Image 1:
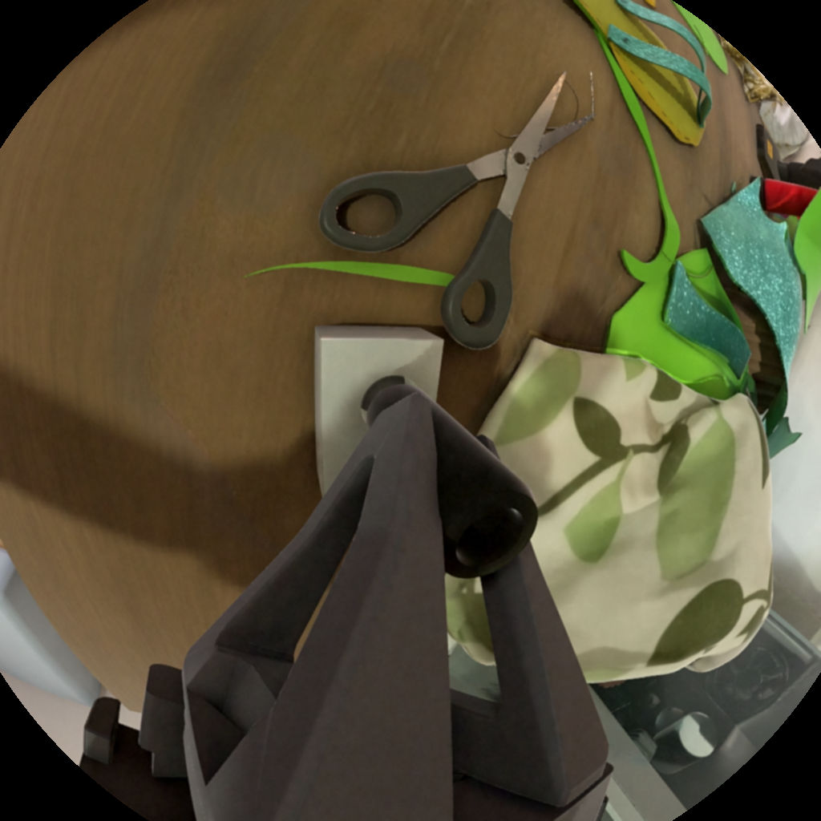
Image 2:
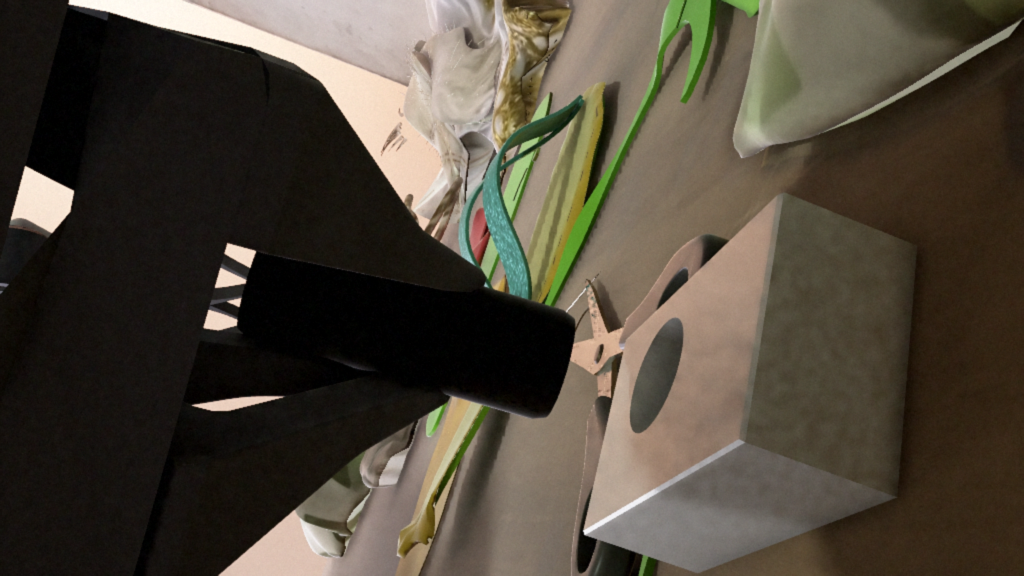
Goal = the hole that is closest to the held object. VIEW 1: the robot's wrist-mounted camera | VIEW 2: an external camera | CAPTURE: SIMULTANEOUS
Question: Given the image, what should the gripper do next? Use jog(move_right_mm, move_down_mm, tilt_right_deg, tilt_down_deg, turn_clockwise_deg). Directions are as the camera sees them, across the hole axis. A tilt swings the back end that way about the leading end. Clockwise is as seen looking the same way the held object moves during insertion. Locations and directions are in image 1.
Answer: jog(2.8, 4.2, 2, 4, 0)
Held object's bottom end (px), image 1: [398, 415]
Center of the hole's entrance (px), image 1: [391, 405]
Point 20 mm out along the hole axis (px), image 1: [411, 432]
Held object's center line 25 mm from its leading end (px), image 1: [427, 454]
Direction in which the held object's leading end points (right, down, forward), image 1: [-0.30, -0.34, 0.89]
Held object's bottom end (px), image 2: [558, 367]
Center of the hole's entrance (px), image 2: [655, 375]
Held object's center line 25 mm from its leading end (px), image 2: [420, 327]
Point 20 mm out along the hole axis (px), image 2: [550, 336]
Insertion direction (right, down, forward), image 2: [0.93, 0.34, 0.14]
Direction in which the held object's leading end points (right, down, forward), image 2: [0.95, 0.28, 0.11]
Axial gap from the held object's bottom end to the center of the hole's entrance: 1.63 cm
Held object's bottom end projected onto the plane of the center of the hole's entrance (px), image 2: [643, 398]
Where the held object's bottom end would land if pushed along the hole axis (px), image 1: [383, 394]
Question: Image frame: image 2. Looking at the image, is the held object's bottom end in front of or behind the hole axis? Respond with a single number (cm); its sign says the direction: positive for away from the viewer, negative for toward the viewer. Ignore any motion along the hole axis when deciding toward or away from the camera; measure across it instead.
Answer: 0.22
